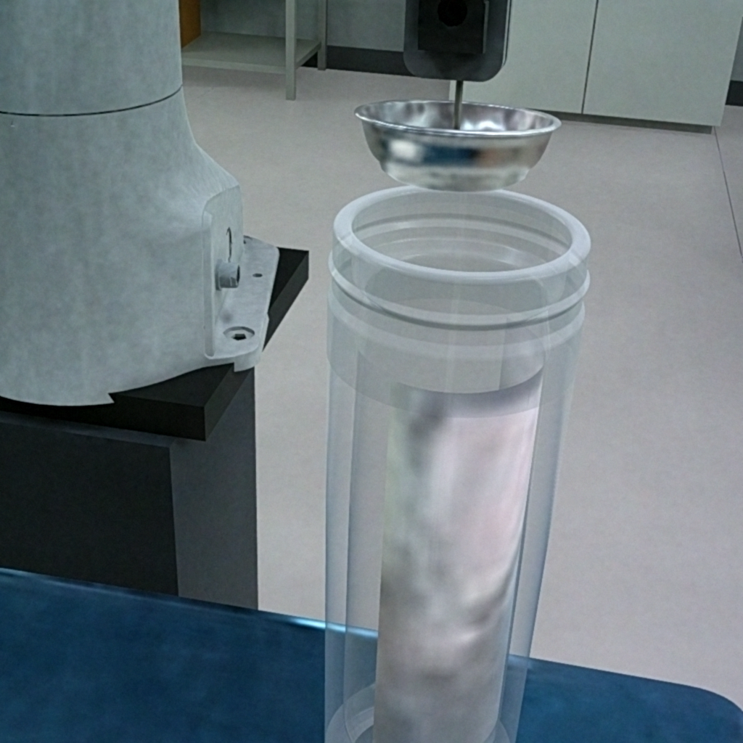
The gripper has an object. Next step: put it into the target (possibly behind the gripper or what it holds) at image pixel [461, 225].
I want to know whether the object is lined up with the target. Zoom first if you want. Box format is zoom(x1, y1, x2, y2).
zoom(260, 0, 680, 420)
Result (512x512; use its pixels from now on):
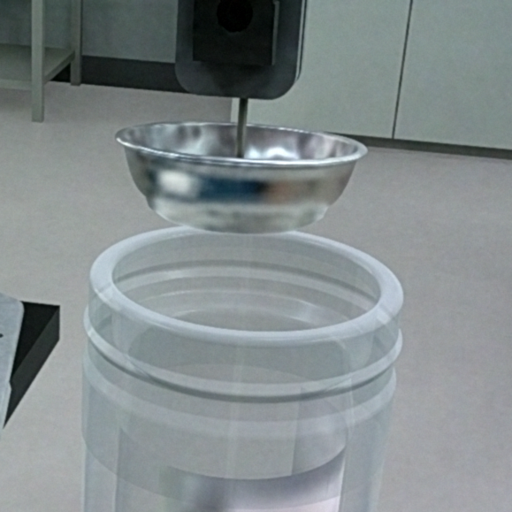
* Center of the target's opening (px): [246, 275]
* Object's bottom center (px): [235, 218]
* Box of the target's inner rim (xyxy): [111, 229, 382, 330]
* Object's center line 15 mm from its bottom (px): [240, 138]
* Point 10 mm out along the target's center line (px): [250, 226]
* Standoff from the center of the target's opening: 11.9 mm
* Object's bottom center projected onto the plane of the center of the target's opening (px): [230, 276]

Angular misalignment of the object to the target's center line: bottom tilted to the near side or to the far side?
Near side

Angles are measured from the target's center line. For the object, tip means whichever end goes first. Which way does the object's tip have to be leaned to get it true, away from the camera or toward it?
Away

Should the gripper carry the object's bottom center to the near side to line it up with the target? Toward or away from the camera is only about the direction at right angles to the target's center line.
No

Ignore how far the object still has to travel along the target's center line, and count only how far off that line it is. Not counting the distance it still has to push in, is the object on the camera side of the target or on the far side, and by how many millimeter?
On the camera side, 1.3 mm.

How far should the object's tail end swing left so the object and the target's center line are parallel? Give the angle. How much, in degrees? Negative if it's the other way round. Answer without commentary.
0

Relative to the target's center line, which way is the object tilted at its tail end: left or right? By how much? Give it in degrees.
0 degrees
